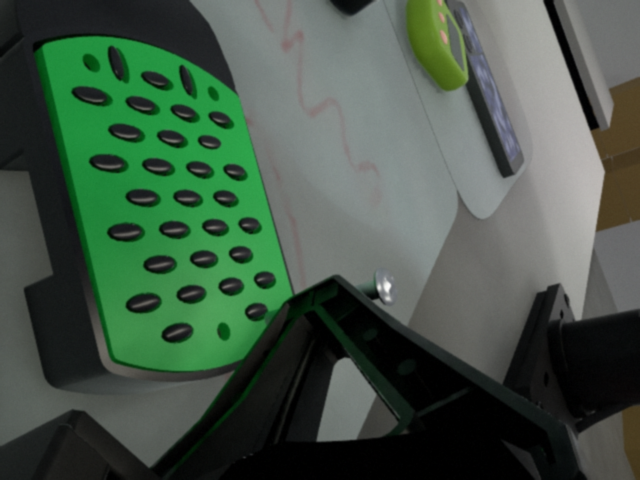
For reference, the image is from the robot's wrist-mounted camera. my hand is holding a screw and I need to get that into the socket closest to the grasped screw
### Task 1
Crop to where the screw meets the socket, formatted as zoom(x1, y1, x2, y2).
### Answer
zoom(190, 210, 410, 430)
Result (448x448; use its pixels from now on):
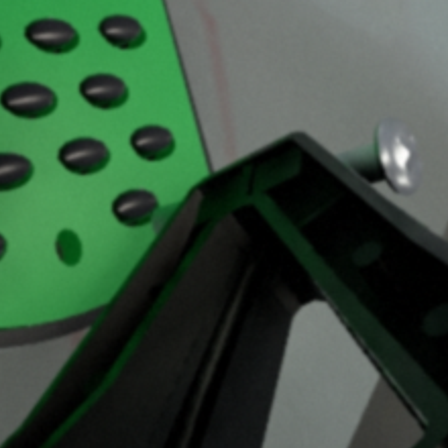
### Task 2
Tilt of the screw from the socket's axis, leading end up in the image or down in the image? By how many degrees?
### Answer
0°
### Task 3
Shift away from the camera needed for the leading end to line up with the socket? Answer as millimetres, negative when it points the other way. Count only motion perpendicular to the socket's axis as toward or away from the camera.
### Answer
-2
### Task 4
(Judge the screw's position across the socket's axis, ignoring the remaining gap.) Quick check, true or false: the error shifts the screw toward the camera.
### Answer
False
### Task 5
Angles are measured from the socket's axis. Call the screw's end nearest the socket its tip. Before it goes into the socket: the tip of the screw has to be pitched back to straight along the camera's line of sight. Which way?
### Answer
Away from the lens
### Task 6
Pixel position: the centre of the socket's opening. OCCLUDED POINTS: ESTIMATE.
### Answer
(69, 247)
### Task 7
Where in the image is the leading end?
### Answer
(162, 224)
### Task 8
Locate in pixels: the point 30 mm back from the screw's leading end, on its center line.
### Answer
(402, 154)
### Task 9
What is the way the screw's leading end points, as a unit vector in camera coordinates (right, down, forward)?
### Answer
[-0.82, 0.29, 0.49]
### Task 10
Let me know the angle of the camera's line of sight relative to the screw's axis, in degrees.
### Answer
54°
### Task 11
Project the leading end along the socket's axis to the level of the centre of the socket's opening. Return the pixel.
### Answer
(78, 247)
